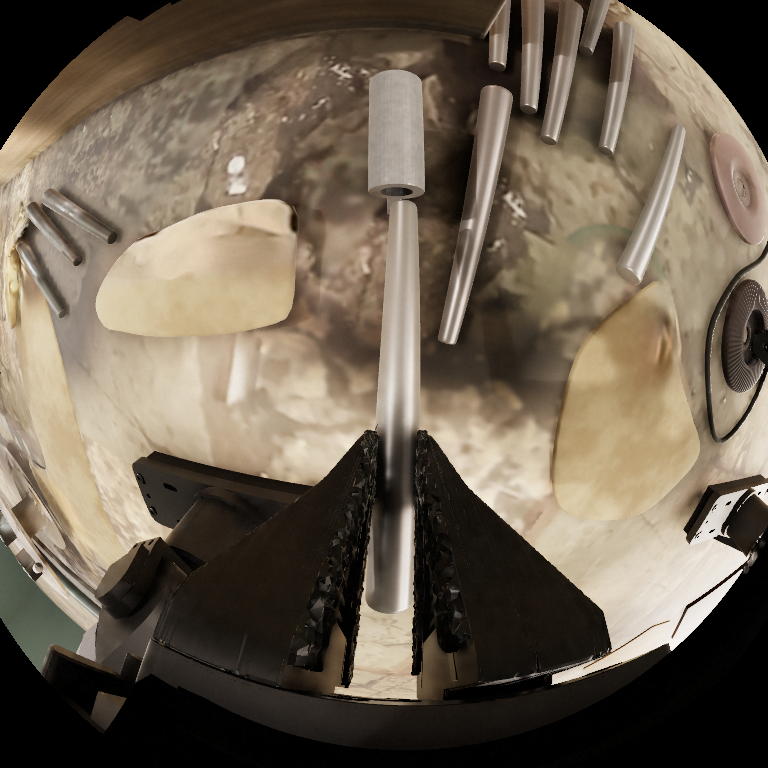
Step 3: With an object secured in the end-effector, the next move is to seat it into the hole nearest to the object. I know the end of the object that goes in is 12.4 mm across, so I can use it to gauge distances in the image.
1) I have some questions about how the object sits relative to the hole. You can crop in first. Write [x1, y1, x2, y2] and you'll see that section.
[310, 120, 470, 280]
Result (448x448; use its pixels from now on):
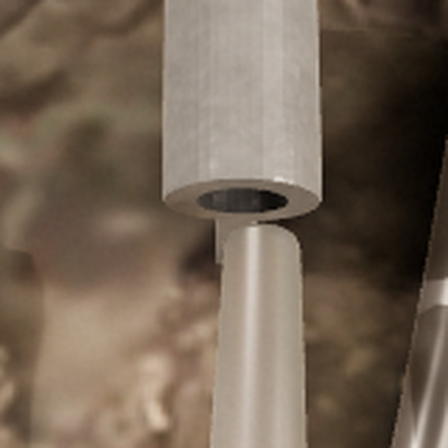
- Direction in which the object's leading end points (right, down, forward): [0.04, -1.00, 0.05]
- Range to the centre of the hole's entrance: 13.1 cm

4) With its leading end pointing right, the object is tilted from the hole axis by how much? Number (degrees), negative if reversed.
1

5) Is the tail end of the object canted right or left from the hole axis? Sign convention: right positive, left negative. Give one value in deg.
-1
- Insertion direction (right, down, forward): [0.00, -0.95, -0.32]
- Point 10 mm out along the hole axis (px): (242, 266)
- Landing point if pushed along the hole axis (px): (262, 197)
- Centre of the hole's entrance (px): (242, 201)
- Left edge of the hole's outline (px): (195, 201)

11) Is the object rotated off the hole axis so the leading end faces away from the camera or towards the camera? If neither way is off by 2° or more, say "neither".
Away

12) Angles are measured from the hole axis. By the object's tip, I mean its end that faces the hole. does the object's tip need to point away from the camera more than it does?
no
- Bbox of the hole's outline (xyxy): [195, 188, 288, 213]
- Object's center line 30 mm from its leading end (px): (258, 431)

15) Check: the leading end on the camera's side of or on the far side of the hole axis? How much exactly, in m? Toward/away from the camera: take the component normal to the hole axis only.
Camera's side, 0.0021 m
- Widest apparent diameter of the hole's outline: 93 px
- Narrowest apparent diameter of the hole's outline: 25 px
